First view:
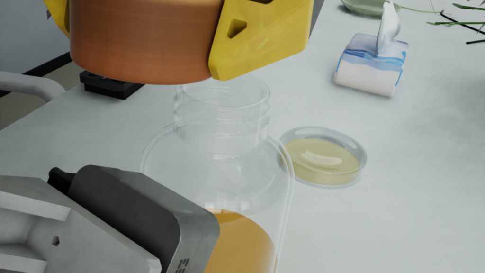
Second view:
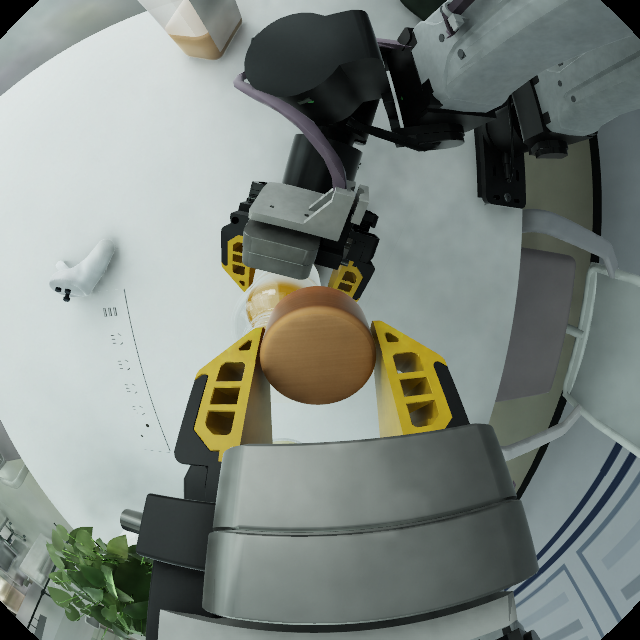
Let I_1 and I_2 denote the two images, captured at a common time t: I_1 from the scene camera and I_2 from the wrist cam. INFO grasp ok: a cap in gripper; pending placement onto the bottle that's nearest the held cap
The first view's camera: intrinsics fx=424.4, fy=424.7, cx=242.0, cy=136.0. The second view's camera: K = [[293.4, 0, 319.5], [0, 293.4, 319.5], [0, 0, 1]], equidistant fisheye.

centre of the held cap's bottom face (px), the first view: (146, 63)
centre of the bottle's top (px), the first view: (224, 86)
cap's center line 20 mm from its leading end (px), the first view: (150, 3)
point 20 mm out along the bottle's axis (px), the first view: (228, 34)
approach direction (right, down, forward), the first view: [-0.10, 0.85, 0.51]
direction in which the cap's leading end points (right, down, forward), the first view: [-0.16, 0.90, 0.40]
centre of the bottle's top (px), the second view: (272, 352)
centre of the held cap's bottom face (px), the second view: (317, 332)
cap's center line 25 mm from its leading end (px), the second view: (318, 360)
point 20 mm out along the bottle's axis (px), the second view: (267, 369)
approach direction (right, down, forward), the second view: [-0.04, -0.31, 0.95]
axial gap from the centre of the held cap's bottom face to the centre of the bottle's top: 8.8 mm
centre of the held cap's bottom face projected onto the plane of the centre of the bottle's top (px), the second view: (316, 326)
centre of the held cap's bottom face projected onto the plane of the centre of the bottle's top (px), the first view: (146, 86)
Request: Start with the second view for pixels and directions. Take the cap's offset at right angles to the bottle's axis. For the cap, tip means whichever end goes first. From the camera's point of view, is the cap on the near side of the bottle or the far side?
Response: The near side.
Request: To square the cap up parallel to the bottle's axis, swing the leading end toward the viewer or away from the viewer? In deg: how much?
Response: away, 8°
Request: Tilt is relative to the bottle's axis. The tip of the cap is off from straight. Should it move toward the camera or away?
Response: away
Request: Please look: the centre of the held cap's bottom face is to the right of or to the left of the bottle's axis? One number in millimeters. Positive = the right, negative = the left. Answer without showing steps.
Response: +21.9
